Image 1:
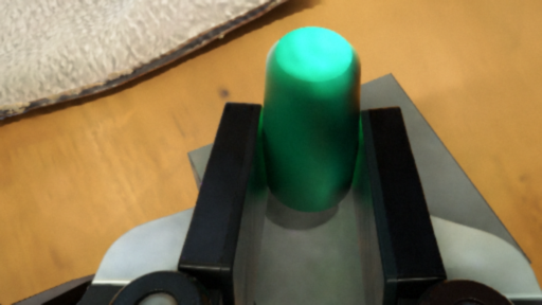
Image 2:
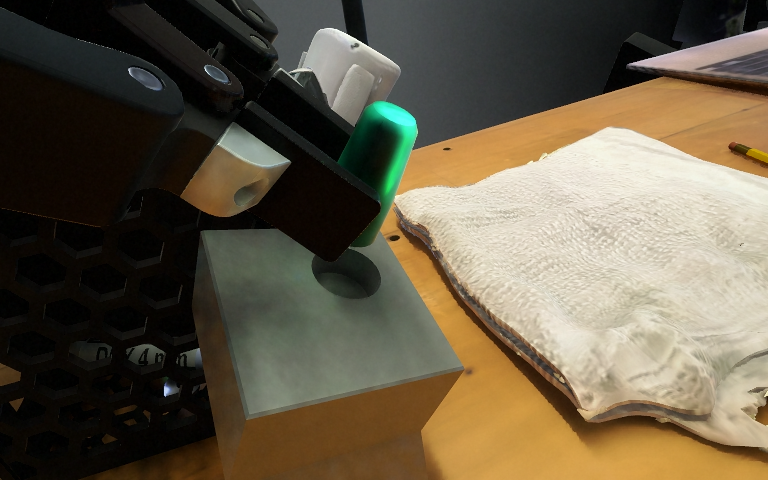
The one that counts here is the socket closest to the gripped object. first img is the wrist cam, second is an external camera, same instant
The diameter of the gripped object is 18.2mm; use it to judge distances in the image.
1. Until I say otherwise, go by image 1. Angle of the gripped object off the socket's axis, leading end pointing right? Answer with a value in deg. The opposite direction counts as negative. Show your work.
Leading end at (308, 172)
30 mm back along its center line: (321, 69)
If it were straight, that would be at (324, 82)
The difference has a component of 4.9 px left
At about 6.7 px/mm, that's 4.9 / 6.7 = 0.7 mm
Its tail end leans asin(0.7 / 30) = 1° that way, so its leading end points right
Final answer: 1
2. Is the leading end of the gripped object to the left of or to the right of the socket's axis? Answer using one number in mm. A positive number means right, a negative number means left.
1.7
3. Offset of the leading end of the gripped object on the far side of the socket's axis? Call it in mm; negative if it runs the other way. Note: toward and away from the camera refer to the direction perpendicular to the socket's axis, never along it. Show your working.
Image 1: leading end at (308, 172), socket at (298, 187)
Image 2: leading end at (346, 225), socket at (346, 271)
Let g be the gap along the axis, d the offset away from image 1's camera, and s the offset to the right in image 1
s ≈ 1.7 mm
In image 1 it looks 3.1 mm out along the axis: 0.43 g + 0.9 d - 0.02 s = 3.1
In image 2 it looks 11.9 mm out along the axis: 0.76 g + 0.01 d - 0.66 s = 11.9
Solving: g = 17.2 mm, d = -4.7 mm
Final answer: -4.7
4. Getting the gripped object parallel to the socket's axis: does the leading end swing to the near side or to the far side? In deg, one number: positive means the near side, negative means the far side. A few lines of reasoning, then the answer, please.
If it were straight, the gripped object would be seen about 27° from end-on
It's seen about 31° from end-on
Its tail end leans 31 - 27 = 4° to the far side, so its leading end points to the near side
Final answer: -4
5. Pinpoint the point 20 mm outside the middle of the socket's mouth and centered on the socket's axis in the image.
(304, 145)
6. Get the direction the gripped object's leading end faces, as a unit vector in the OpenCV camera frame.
[0.00, 0.55, 0.83]
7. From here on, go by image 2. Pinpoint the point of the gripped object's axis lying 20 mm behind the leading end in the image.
(374, 165)
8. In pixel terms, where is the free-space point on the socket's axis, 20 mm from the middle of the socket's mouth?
(366, 220)
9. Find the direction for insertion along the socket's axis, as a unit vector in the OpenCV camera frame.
[-0.32, 0.75, 0.58]
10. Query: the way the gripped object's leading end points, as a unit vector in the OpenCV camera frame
[-0.39, 0.73, 0.56]
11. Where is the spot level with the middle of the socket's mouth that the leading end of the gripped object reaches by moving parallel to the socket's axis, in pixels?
(330, 269)
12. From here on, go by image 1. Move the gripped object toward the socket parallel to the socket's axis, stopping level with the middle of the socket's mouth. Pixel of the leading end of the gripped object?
(302, 206)
